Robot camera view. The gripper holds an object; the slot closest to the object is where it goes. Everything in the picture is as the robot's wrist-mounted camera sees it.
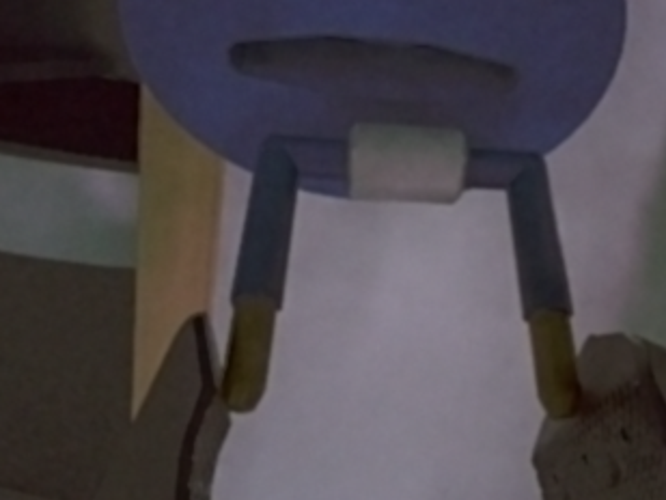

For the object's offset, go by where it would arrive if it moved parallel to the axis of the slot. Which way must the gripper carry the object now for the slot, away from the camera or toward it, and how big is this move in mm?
Toward the camera, 11.8 mm.
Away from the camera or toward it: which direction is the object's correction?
Toward the camera.
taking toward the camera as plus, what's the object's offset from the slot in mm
-11.8 mm
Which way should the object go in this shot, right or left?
It should go left.
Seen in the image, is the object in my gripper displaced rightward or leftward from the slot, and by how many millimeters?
Rightward, 7.8 mm
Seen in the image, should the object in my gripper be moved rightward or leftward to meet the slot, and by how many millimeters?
Leftward, 7.8 mm
